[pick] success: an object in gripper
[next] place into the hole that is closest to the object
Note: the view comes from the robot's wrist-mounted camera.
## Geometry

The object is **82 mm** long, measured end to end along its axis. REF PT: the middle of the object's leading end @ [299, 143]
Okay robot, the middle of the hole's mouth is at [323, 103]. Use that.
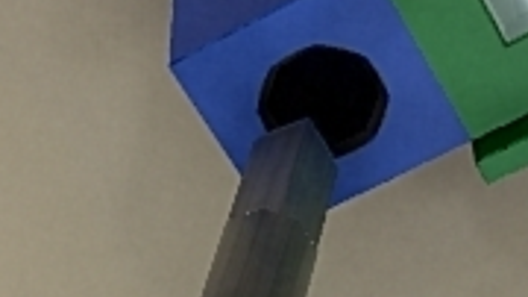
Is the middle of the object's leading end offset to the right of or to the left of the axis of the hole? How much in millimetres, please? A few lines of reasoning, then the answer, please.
Leading end at [299, 143], hole at [323, 103]
Gap along the axis ≈ 3.9 mm
Pushed straight in, it lands at [299, 127]
Its miss has a component of 25.2 px to the left
Scale that way ≈ 8.11 px/mm
Offset = 25.2 / 8.11 = 3.1 mm
=> Left, 3.1 mm
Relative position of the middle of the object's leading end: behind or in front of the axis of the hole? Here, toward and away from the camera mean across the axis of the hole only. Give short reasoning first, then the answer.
Leading end at [299, 143], hole at [323, 103]
Gap along the axis ≈ 3.9 mm
Pushed straight in, it lands at [299, 127]
Its miss has a component of 22.1 px away from the viewer
Scale that way ≈ 7.12 px/mm
Offset = 22.1 / 7.12 = 3.1 mm
=> Behind
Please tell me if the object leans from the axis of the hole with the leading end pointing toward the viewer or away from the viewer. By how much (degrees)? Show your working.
Leading end at [299, 143]
20 mm back along its center line: [270, 241]
If it were straight, that would be at [303, 232]
The difference has a component of 9.1 px away from the viewer
At about 7.35 px/mm, that's 9.1 / 7.35 = 1.2 mm
Its rear end leans asin(1.2 / 20) = 3° that way, so its leading end points toward the viewer
=> Toward, 3 deg
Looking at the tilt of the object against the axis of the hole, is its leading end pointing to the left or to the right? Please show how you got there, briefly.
Leading end at [299, 143]
20 mm back along its center line: [270, 241]
If it were straight, that would be at [303, 232]
The difference has a component of 34.1 px to the left
At about 8.73 px/mm, that's 34.1 / 8.73 = 3.9 mm
Its rear end leans asin(3.9 / 20) = 11° that way, so its leading end points to the right
=> Right
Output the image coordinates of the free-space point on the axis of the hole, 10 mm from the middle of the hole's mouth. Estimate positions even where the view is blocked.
[325, 145]
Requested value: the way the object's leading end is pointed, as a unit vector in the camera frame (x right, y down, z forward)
[0.19, -0.65, 0.74]
